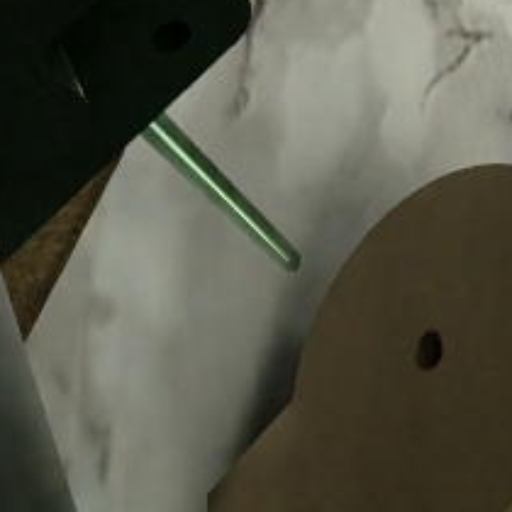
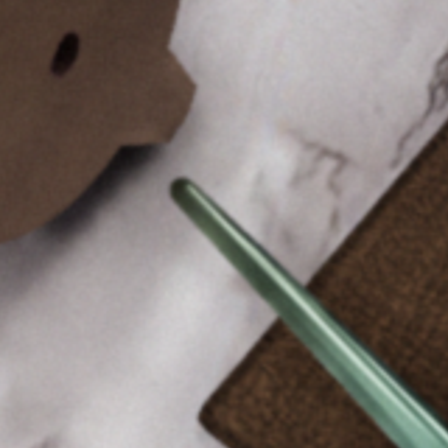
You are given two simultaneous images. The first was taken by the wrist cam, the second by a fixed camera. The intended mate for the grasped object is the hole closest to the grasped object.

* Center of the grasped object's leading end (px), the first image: (297, 267)
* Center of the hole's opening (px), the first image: (428, 350)
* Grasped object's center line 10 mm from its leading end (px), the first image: (234, 208)
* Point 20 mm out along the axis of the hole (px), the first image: (291, 273)
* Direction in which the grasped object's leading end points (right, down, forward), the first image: [0.71, 0.68, 0.18]
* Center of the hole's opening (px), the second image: (66, 55)
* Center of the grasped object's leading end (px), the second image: (173, 182)
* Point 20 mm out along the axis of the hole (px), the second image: (230, 145)
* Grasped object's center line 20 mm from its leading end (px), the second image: (302, 310)
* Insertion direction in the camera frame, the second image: [-0.87, -0.49, 0.09]
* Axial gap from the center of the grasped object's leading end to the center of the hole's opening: 15.2 mm
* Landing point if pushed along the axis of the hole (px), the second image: (57, 116)
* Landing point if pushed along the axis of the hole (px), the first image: (396, 323)
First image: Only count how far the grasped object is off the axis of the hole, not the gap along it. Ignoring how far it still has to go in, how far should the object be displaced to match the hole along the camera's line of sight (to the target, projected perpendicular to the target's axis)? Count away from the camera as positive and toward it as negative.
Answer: -7.3 mm
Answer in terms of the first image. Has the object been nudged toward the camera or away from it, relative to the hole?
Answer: Away from it
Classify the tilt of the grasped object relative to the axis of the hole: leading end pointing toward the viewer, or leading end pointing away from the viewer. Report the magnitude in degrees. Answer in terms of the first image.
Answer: 8.9 degrees toward
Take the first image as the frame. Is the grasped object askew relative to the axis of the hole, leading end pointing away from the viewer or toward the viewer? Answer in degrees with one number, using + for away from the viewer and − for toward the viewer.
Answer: -8.9
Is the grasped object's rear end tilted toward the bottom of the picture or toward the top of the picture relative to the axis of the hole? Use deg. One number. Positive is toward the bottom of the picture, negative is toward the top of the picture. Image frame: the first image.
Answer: -12.7
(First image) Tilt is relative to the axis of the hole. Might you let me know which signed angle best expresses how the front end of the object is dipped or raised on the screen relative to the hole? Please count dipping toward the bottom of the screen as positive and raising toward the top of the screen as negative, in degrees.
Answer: +12.7°
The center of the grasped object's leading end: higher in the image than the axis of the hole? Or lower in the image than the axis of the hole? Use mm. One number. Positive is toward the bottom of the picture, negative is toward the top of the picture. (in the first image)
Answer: -0.9
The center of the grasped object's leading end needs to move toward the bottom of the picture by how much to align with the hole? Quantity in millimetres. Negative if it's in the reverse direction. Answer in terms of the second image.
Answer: -6.2
